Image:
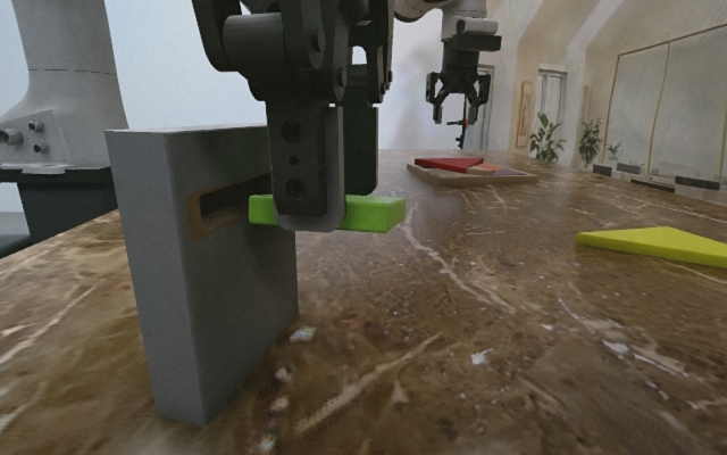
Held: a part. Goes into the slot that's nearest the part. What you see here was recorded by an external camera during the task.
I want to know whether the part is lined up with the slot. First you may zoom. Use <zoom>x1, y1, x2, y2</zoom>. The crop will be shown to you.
<zoom>90, 90, 410, 410</zoom>
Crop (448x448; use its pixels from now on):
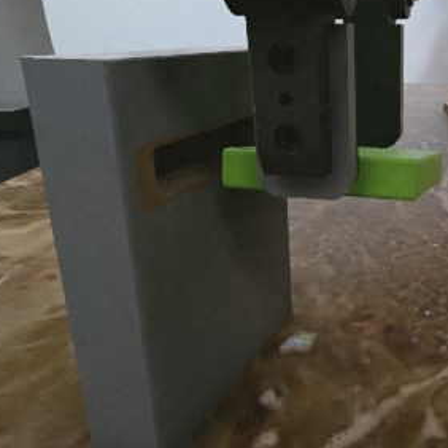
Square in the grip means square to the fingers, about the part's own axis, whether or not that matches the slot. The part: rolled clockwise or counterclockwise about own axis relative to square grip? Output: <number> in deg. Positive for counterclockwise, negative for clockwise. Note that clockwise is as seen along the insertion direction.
-10
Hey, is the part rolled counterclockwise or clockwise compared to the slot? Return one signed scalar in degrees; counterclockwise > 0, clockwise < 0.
-10
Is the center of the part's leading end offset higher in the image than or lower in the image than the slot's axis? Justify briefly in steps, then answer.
Leading end at (264, 162), slot at (216, 150)
Gap along the axis ≈ 7.4 mm
Pushed straight in, it lands at (241, 160)
Its miss has a component of 8.1 px toward the bottom of the picture
Scale that way ≈ 3.61 px/mm
Offset = 8.1 / 3.61 = 2.2 mm
=> lower
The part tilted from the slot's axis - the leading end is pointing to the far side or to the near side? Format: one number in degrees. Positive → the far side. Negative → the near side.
0
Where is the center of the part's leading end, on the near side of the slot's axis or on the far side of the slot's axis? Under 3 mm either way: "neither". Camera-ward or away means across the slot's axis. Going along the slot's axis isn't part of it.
far side
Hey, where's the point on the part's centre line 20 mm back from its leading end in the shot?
(330, 166)
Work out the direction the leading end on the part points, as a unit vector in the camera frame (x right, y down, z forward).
[-0.97, -0.07, 0.22]
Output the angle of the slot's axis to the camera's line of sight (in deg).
59
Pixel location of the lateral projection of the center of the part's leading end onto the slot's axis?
(241, 152)
